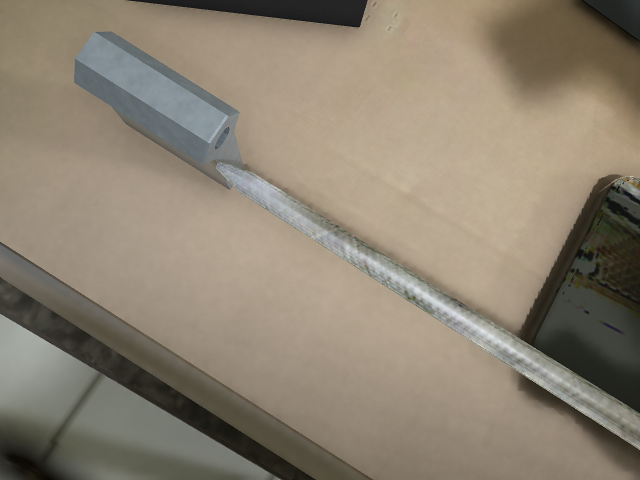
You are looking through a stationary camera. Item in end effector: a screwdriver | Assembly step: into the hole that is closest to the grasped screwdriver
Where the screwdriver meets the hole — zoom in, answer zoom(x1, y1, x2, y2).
zoom(160, 100, 300, 240)
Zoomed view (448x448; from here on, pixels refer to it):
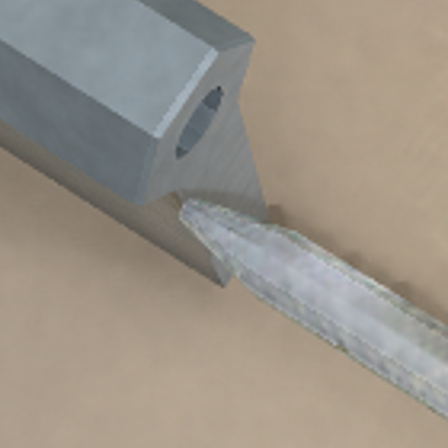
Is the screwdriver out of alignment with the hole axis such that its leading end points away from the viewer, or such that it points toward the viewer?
away
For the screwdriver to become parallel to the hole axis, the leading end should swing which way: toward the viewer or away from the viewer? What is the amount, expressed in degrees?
toward, 19.1°
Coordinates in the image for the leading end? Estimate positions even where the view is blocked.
(188, 210)
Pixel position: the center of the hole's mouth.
(199, 122)
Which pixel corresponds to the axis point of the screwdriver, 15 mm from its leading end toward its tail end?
(343, 306)
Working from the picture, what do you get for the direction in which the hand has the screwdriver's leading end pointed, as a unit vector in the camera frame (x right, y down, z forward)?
[-0.78, -0.50, 0.38]
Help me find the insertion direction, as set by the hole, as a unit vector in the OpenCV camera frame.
[-0.84, -0.53, 0.06]
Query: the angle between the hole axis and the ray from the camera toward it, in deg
75.9°
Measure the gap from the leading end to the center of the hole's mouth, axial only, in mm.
3.0 mm
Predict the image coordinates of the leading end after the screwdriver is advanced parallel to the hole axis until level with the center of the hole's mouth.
(154, 188)
